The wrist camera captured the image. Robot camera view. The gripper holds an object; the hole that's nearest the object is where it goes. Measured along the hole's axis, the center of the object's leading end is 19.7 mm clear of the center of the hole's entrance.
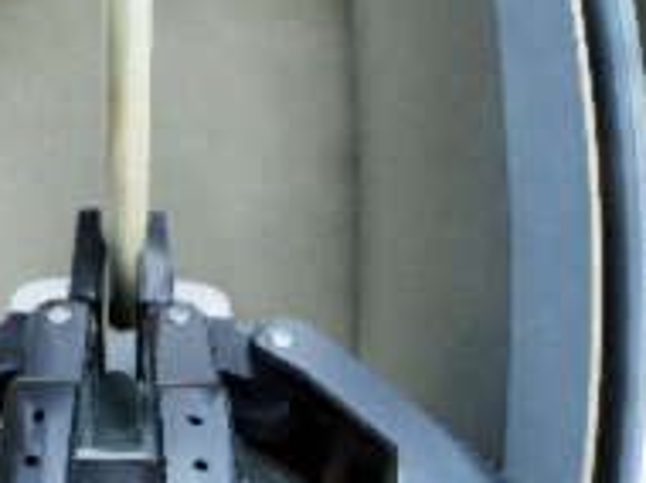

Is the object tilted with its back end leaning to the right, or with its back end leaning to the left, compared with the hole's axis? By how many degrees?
4.0 deg right

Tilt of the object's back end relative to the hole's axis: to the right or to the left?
Right

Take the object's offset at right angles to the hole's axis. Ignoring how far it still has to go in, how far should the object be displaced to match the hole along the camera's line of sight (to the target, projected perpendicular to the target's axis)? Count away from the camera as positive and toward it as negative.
-3.7 mm

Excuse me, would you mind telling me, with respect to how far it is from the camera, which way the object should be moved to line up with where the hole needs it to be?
Nearer the camera

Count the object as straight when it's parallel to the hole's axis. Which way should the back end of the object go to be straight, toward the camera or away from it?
Toward the camera, by 7.8°.

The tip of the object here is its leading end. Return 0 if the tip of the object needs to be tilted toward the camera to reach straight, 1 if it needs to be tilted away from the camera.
1

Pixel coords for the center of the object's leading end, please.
[123, 319]

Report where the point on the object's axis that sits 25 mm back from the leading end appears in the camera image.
[124, 214]

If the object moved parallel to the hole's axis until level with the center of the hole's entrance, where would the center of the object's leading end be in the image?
[127, 389]

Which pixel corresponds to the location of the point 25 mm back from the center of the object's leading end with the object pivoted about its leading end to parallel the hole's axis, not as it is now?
[117, 219]
